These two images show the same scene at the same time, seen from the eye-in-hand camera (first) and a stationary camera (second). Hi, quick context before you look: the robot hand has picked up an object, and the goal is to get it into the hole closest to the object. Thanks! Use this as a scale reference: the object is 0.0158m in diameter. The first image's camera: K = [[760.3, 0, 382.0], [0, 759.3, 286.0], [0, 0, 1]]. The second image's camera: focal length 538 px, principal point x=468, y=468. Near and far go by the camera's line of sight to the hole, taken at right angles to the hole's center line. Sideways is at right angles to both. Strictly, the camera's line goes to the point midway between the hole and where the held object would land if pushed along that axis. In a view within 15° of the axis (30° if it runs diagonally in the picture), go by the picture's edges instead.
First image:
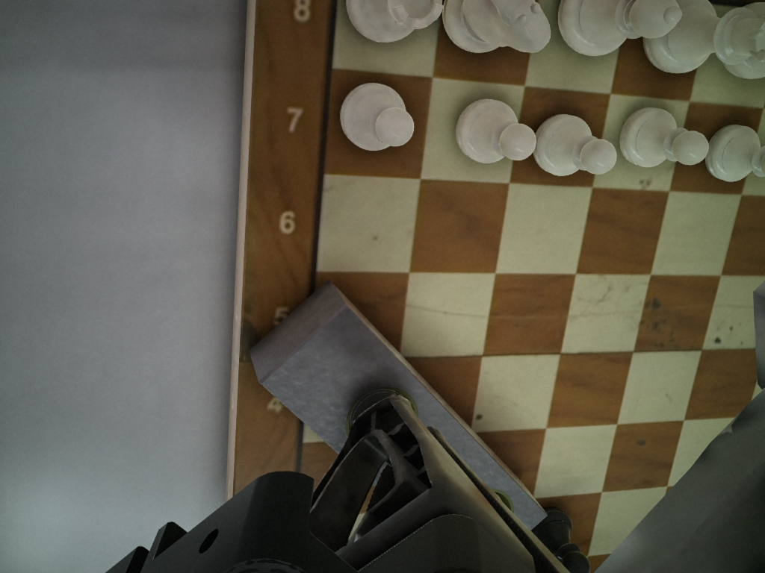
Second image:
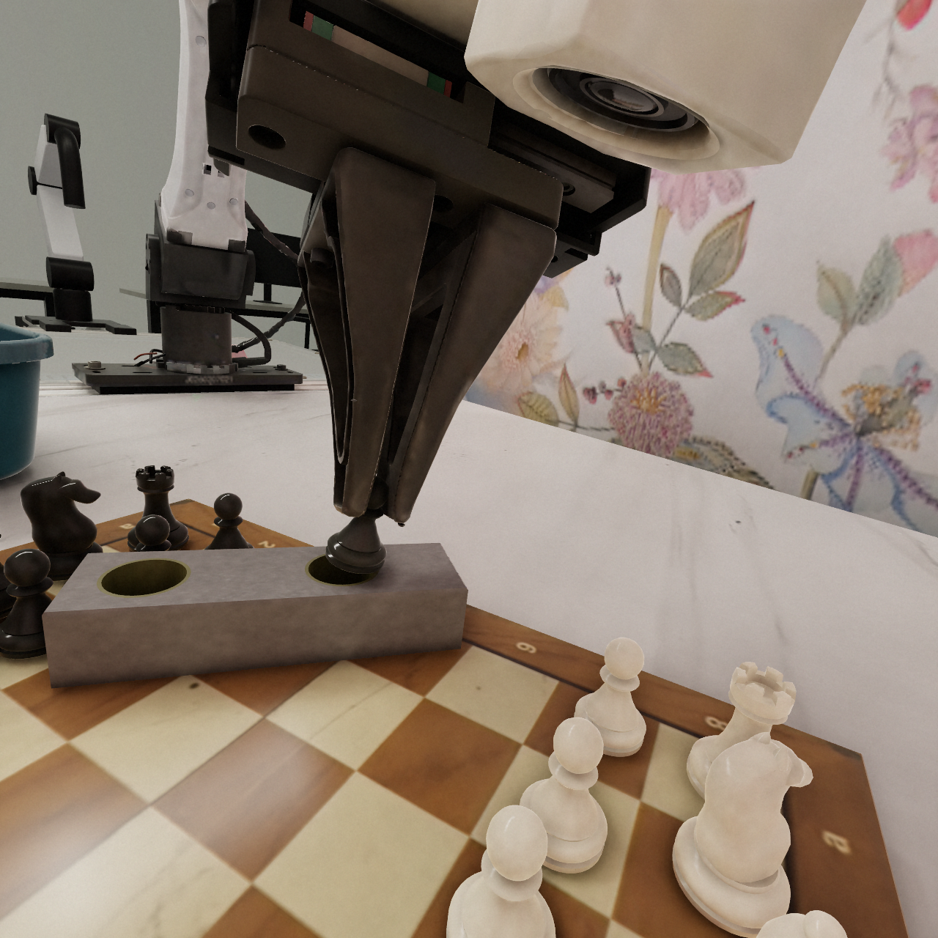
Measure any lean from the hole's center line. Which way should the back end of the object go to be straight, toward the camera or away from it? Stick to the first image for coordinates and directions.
Away from the camera, by 10°.
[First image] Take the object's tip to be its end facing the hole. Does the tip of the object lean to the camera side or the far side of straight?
It leans to the far side, by 10°.
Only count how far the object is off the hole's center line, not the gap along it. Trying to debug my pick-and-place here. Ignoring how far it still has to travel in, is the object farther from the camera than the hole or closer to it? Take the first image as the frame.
Closer
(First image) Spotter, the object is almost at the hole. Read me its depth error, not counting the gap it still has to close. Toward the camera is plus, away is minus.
+3.0 mm
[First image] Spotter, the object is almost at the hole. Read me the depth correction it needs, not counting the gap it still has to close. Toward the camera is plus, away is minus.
-3.0 mm
